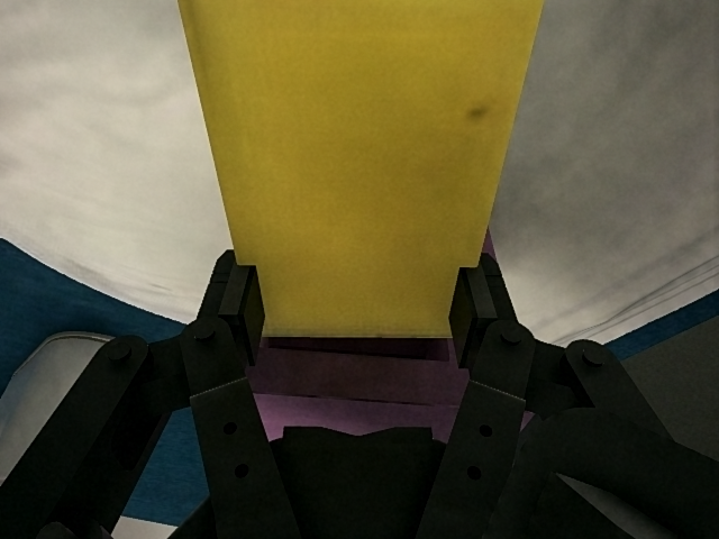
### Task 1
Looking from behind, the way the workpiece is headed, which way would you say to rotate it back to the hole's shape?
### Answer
Clockwise.

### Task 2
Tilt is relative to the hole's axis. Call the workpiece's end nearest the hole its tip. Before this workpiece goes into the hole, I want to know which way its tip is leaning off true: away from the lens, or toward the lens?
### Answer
Toward the lens

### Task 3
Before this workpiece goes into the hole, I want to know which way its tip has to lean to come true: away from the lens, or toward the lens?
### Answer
Away from the lens

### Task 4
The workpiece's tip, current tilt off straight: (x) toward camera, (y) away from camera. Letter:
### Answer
x

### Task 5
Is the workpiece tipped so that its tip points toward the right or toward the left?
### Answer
Its tip points toward the right.

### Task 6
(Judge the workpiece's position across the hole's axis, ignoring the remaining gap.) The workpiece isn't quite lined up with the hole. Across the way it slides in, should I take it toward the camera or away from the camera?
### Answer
away
